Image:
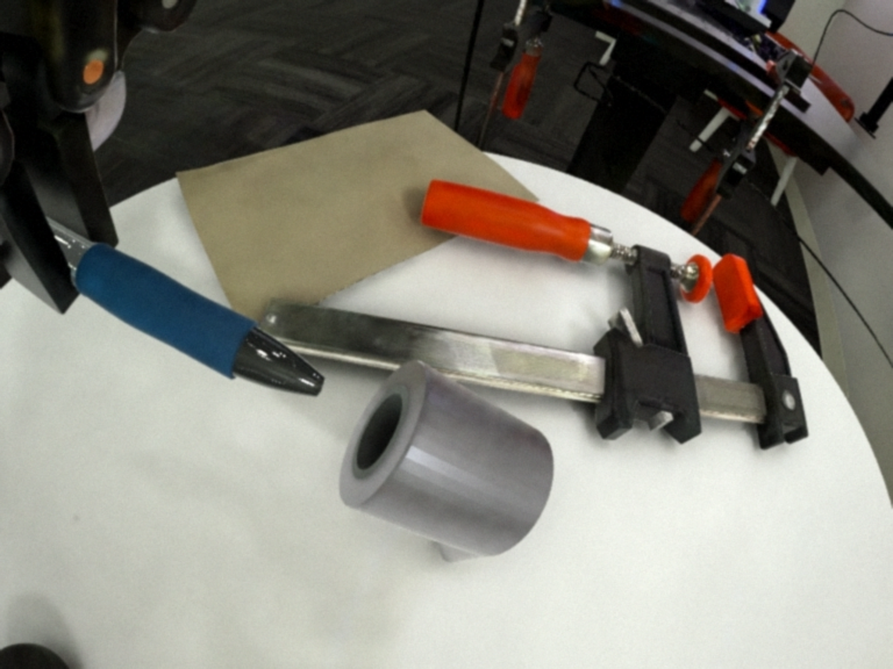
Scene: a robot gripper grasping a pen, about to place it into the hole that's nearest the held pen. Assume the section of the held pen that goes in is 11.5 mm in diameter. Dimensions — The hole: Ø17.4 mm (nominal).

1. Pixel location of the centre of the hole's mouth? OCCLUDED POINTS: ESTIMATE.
(378, 431)

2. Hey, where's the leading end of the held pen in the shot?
(321, 388)

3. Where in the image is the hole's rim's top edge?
(397, 393)

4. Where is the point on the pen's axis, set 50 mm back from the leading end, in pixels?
(107, 275)

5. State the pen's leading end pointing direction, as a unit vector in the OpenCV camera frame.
[0.89, 0.42, 0.15]

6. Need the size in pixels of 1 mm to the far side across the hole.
1.6

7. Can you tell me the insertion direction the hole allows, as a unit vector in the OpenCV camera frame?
[0.79, 0.51, 0.35]

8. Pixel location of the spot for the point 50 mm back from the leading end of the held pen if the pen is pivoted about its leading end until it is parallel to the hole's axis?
(93, 243)

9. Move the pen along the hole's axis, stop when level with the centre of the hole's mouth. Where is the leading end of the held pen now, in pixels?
(394, 427)

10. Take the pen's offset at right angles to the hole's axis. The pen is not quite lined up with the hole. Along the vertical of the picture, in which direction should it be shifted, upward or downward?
Downward

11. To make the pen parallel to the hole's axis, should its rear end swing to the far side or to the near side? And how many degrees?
near side, 13.2°

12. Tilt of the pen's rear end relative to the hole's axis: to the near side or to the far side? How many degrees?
far side, 13.2°

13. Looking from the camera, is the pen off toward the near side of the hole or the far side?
Near side

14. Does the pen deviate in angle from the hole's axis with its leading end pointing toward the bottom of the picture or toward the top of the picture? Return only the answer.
up

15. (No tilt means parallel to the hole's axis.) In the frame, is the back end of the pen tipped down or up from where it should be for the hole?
down
